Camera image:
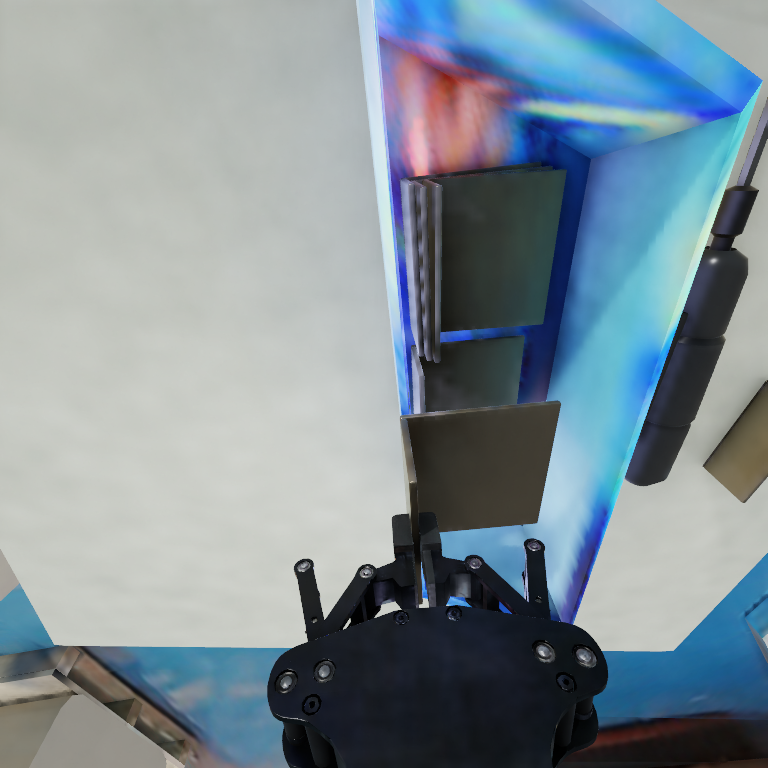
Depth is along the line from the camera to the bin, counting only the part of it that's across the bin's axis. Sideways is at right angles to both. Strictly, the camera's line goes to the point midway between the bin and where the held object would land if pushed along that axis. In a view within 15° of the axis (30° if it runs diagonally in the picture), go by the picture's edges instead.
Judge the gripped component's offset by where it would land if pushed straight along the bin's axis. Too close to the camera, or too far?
Too far.

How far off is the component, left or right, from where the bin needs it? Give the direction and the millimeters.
31.1 mm left

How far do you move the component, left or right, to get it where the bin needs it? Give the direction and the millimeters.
31.1 mm right

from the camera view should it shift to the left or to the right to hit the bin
to the right
